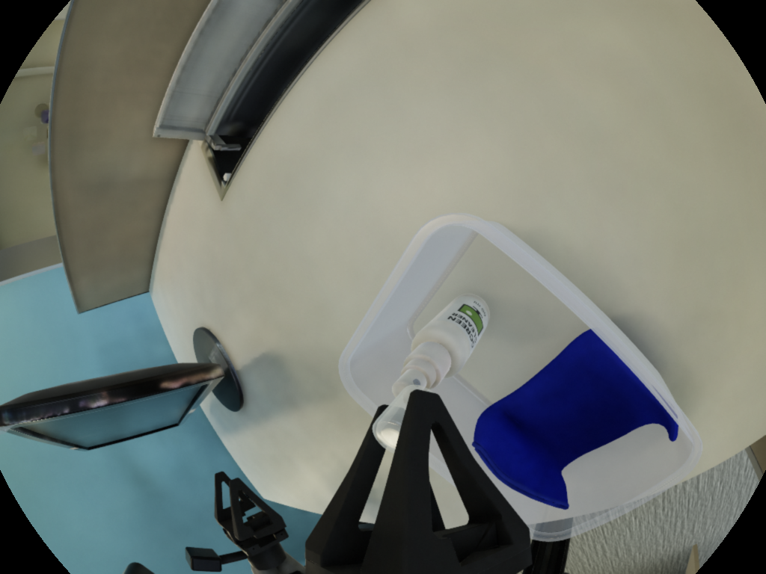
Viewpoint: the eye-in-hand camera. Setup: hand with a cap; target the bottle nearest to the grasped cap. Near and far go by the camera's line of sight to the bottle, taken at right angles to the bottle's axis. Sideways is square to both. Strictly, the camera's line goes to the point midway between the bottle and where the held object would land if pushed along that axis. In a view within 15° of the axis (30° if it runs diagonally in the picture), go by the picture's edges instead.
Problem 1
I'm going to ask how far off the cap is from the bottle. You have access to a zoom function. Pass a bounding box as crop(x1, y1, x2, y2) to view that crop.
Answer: crop(390, 370, 510, 490)
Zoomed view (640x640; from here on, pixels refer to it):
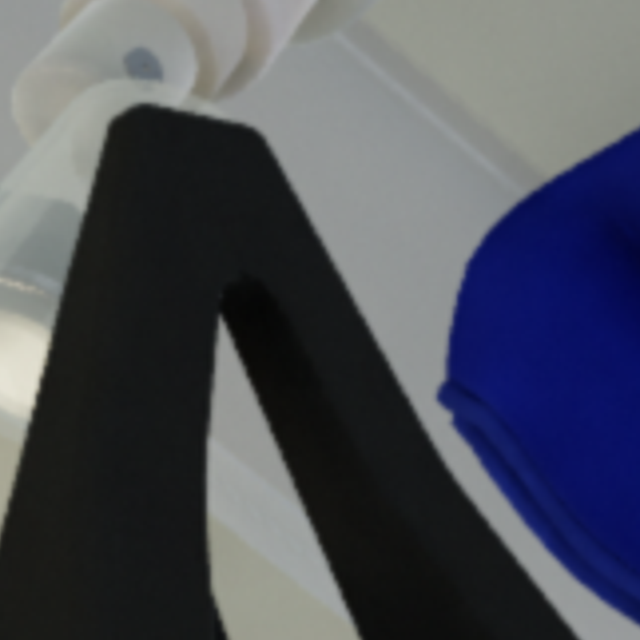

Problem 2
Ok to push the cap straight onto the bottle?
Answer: Not yet. Tilt the cap's rear end 4° toward the camera, pivoting on its leading end. Move the cap 10 mm left and 5 mm away from the camera. Then slide it straight on.
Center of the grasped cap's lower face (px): (168, 172)
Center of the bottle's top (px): (71, 124)
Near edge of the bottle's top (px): (104, 81)
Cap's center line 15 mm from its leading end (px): (88, 277)
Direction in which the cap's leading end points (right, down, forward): [0.53, -0.30, 0.79]
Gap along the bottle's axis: 2 mm
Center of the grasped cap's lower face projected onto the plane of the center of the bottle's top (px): (179, 157)
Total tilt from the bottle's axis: 4°
